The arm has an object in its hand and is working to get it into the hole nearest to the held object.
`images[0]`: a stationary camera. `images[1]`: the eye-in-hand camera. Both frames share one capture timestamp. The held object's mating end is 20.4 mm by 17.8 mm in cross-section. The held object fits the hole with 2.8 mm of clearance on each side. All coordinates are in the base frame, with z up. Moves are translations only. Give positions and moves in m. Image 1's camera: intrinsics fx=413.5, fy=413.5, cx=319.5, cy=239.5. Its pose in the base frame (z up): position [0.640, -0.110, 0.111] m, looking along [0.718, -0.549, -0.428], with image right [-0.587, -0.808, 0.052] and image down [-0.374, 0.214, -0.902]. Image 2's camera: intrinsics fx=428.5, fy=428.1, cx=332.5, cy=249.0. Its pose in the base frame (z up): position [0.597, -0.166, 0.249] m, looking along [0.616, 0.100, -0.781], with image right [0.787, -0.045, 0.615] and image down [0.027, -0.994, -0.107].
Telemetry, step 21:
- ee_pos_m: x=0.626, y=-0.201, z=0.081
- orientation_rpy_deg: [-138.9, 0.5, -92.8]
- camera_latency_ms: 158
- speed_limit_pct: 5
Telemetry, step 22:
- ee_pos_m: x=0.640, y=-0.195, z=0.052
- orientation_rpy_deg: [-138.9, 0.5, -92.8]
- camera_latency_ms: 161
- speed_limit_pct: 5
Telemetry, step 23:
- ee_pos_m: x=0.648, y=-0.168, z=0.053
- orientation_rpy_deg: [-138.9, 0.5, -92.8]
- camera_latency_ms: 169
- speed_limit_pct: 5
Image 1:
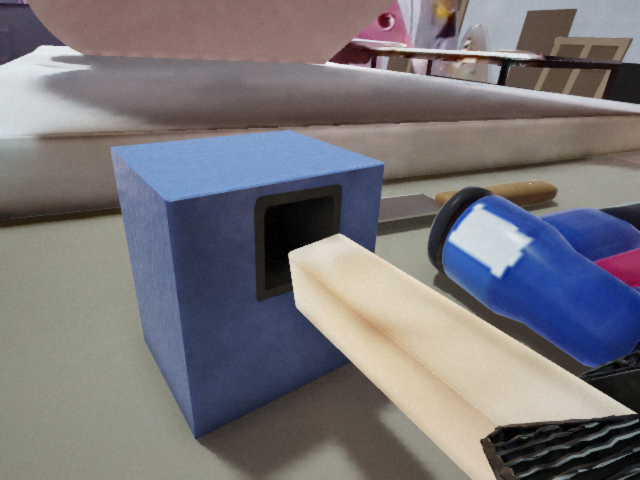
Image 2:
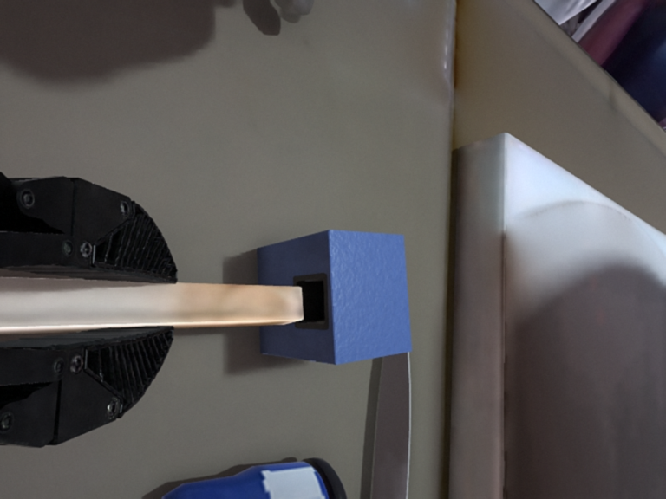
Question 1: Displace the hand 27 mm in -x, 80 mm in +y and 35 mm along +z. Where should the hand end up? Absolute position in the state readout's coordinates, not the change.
x=0.621, y=-0.088, z=0.088

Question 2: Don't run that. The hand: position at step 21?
x=0.626, y=-0.201, z=0.081

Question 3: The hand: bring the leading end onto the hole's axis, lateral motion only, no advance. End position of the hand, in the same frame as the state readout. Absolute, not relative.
x=0.648, y=-0.166, z=0.060
